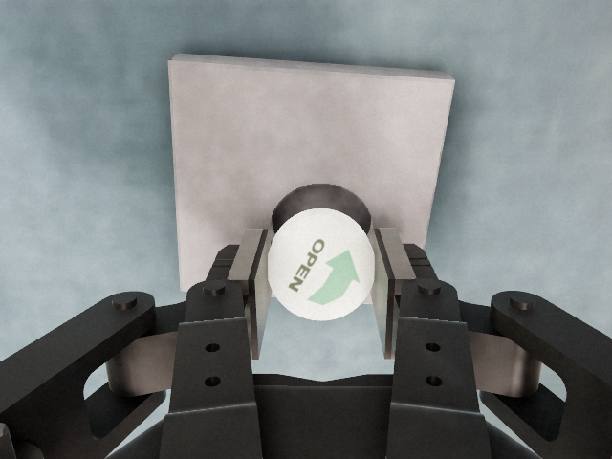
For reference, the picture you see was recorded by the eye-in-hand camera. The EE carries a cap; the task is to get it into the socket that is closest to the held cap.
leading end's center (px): (320, 259)
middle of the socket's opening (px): (321, 231)
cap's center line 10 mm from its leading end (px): (320, 265)
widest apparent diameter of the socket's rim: 104 px
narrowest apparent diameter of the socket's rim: 92 px
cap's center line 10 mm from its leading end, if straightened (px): (320, 276)
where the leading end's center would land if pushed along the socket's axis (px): (320, 248)
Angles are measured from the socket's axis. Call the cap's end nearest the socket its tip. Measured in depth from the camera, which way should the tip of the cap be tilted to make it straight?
Toward the camera
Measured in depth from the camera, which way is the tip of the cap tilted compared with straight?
Away from the camera
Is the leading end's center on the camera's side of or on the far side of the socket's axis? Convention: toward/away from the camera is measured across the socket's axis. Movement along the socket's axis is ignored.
far side
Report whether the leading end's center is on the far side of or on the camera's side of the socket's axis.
far side
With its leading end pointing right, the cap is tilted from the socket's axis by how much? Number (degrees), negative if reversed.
0
